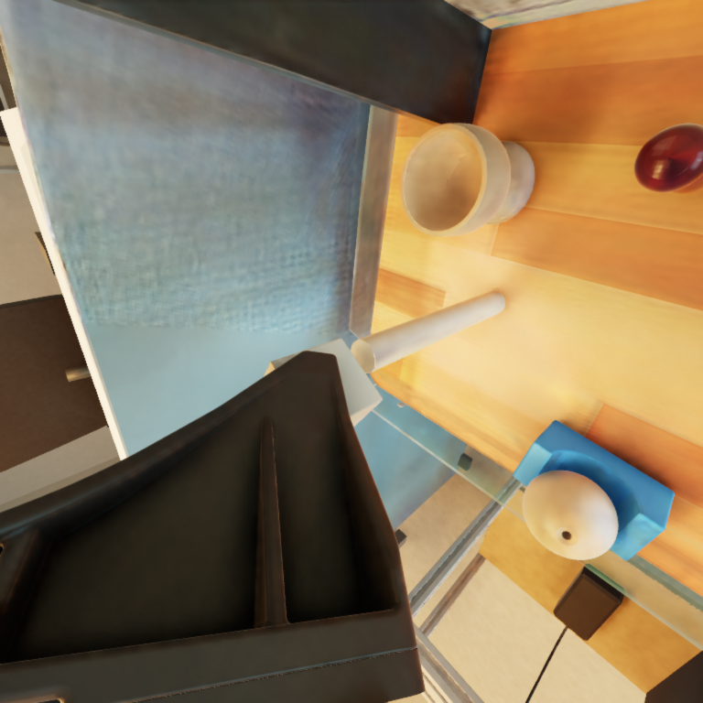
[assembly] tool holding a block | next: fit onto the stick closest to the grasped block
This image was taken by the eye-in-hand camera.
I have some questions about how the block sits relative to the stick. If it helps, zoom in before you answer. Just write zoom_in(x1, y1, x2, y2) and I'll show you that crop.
zoom_in(300, 300, 440, 440)
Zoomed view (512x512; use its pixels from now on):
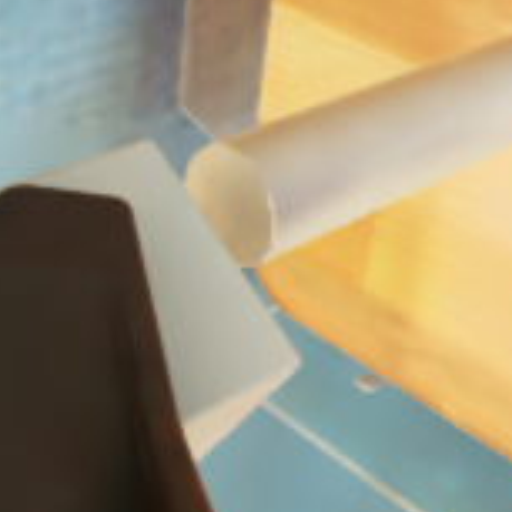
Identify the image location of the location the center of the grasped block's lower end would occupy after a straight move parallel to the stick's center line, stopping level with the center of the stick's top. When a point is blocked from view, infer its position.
[265, 267]
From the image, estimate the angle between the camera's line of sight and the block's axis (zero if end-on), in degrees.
55°
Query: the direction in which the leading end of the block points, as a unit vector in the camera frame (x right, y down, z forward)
[0.74, -0.28, 0.62]
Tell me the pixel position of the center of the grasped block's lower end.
[168, 312]
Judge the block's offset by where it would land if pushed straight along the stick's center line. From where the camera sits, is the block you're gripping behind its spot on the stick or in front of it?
In front
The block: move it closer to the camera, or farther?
Farther
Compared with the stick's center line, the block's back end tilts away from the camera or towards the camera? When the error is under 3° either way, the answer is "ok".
ok
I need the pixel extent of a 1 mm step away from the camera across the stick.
5.5
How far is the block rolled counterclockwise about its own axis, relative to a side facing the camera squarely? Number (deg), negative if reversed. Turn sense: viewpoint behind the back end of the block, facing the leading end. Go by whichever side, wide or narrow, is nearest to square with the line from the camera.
+16
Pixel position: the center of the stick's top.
[226, 206]
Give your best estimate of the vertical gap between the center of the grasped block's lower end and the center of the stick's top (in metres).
0.015 m
